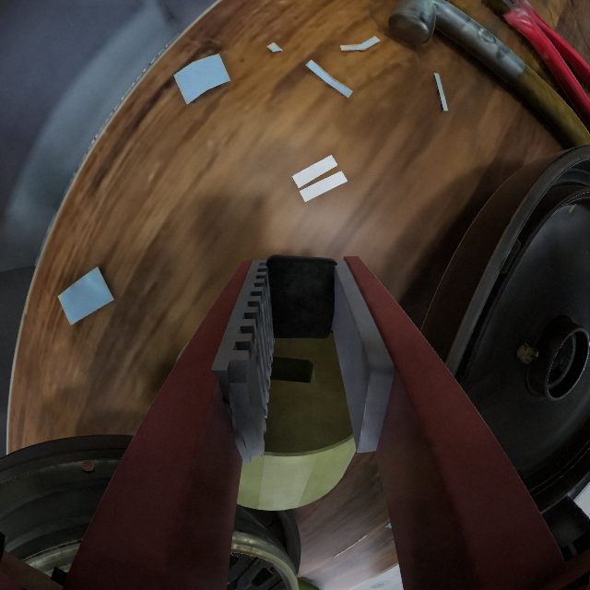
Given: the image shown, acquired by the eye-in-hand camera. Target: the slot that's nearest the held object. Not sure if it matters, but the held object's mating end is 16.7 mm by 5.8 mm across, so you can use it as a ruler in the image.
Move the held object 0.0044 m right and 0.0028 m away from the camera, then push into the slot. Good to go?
No. That move goes the wrong way. Tilt the held object's rear end 6° right, pivoting on its leading end. Shift the held object 0.0044 m left and 0.0028 m away from the camera. Then slide it straight in.

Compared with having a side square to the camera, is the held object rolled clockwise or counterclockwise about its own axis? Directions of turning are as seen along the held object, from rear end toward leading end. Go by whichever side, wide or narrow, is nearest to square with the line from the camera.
Counterclockwise
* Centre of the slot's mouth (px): [278, 367]
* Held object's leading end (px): [299, 336]
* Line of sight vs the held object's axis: 57°
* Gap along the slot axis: 0.0138 m
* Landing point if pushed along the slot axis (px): [292, 376]
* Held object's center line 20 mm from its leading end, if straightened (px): [312, 264]
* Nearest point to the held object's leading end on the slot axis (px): [284, 328]
